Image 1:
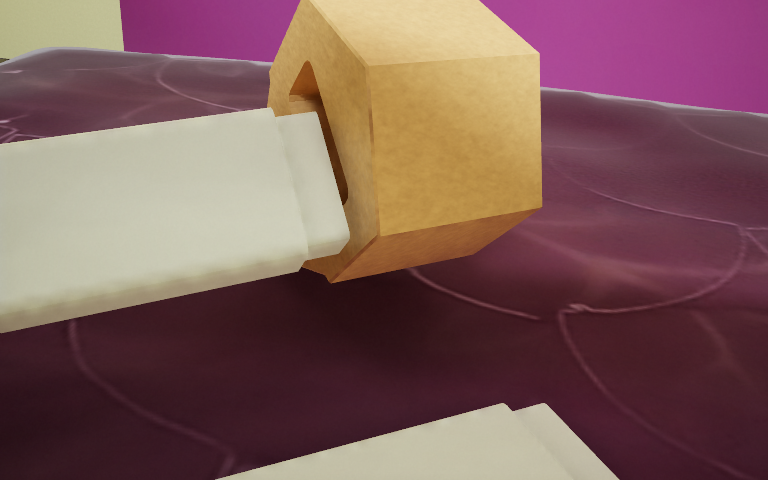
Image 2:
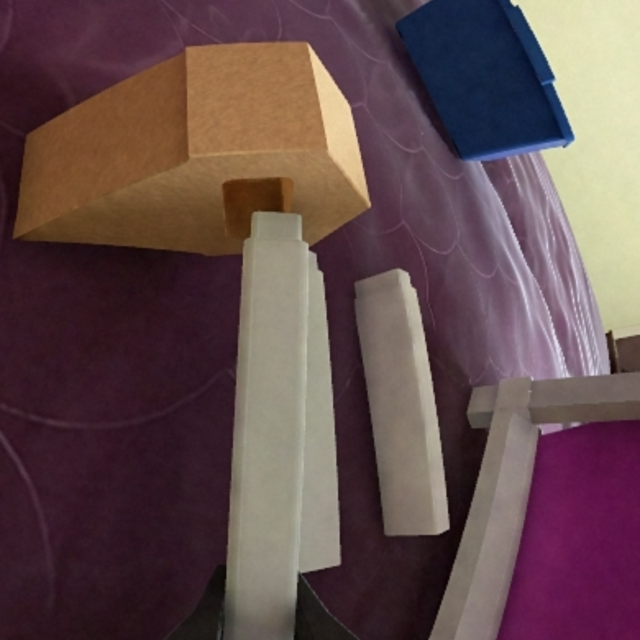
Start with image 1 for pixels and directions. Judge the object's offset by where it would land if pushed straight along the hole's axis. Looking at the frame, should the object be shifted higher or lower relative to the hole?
Higher
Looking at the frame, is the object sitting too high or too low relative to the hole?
Too low
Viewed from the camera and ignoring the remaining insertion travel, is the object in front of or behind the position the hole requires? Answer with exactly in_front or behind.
in_front
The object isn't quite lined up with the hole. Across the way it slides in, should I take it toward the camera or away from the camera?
away
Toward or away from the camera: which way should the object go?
Away from the camera
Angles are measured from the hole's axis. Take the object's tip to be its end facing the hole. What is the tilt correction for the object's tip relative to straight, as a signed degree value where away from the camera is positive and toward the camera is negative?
+6°
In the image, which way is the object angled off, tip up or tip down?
Tip up
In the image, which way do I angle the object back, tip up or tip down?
Tip down
